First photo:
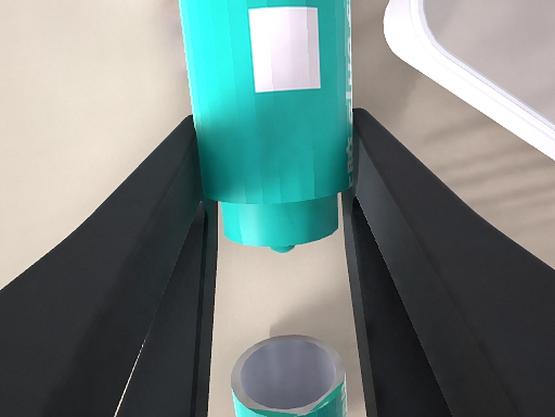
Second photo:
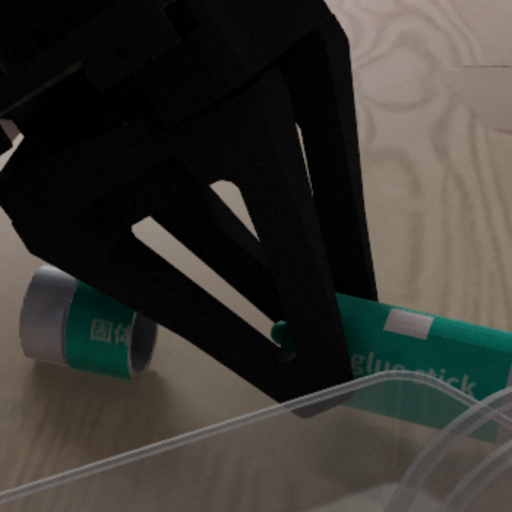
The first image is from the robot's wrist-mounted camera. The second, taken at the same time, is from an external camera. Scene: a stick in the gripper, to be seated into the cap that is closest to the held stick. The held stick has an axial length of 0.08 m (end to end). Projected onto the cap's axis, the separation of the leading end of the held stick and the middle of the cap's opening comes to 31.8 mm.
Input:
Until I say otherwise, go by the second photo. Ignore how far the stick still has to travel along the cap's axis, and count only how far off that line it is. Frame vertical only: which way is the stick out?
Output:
Toward the top

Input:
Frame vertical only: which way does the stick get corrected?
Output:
Toward the bottom

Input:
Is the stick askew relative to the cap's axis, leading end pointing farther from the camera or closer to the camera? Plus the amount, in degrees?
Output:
0°

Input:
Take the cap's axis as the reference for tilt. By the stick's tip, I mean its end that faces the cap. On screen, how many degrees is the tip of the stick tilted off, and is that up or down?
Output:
3°, up

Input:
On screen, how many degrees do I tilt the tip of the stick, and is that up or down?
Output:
3°, down

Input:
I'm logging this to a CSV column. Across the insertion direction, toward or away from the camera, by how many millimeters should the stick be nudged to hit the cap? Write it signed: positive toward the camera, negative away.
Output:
-4.9

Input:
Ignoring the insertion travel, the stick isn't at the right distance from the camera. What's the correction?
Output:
Move it farther from the camera.
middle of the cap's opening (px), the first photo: [287, 370]
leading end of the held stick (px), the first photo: [282, 252]
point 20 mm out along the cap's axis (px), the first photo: [278, 290]
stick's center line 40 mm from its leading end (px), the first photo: [265, 0]
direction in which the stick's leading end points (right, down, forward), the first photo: [0.07, 0.96, 0.27]
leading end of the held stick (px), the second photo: [270, 330]
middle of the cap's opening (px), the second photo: [144, 331]
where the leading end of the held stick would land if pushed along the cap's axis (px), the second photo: [143, 307]
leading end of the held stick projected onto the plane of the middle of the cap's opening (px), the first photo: [297, 395]

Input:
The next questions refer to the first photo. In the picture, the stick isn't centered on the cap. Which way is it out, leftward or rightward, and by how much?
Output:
Rightward, 1.5 mm

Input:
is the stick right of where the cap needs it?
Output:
yes
